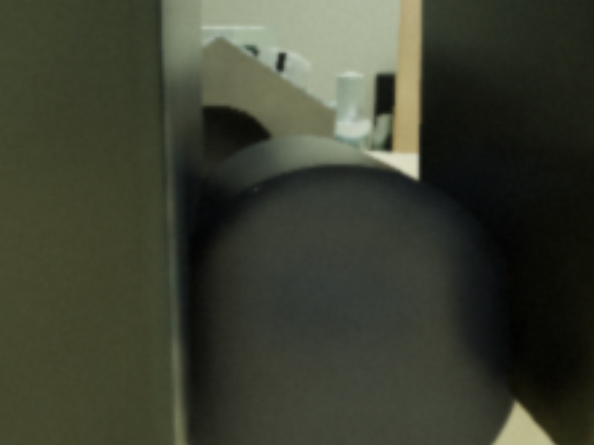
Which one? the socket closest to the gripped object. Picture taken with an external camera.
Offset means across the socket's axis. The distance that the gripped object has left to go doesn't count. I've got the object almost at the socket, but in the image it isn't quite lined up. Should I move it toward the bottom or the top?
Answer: bottom
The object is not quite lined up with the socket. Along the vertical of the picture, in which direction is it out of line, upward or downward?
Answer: Upward
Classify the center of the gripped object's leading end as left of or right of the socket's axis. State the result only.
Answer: right
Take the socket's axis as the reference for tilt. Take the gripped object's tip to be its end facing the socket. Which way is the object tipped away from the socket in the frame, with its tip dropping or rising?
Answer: dropping
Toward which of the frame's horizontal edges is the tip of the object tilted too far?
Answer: Toward the bottom edge
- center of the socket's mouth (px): (214, 172)
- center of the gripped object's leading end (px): (298, 261)
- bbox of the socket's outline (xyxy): [147, 105, 281, 236]
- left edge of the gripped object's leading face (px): (172, 260)
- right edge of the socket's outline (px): (281, 172)
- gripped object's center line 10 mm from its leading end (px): (322, 316)
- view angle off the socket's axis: 12°
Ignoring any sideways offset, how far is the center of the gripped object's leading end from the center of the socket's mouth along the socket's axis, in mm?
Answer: Hard to tell when looking along the axis: probably 36 to 47 mm. A look from the side would help.
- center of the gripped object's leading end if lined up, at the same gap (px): (216, 313)
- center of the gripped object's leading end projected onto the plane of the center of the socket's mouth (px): (255, 144)
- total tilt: 5°
